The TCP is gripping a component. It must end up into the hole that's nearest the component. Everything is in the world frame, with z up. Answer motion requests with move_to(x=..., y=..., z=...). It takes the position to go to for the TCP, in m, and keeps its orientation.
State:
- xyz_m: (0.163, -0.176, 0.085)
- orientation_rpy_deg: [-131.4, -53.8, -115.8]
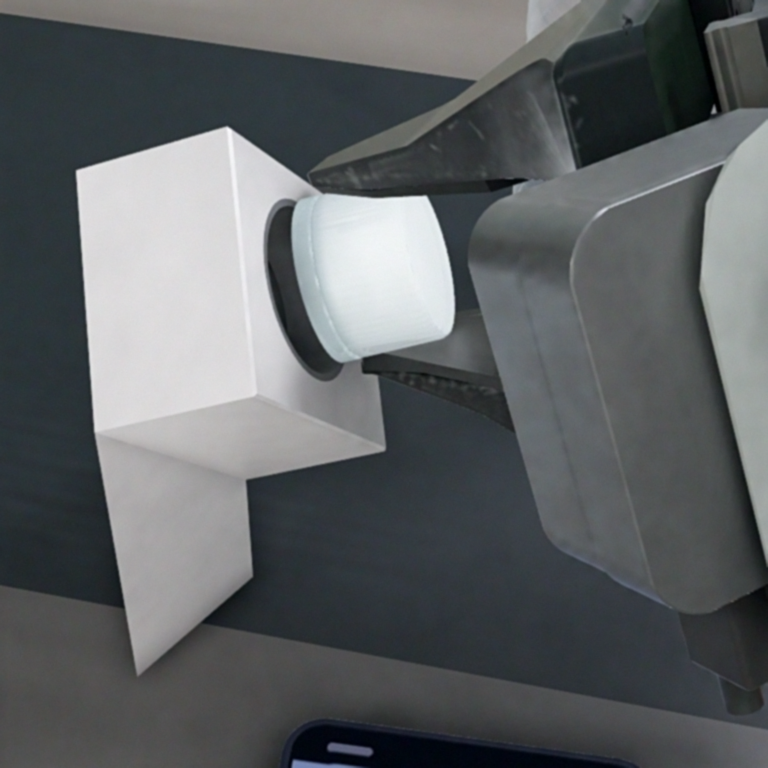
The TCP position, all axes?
(0.163, -0.176, 0.085)
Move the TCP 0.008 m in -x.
move_to(x=0.155, y=-0.176, z=0.085)
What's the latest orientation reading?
[-131.4, -53.8, -115.8]
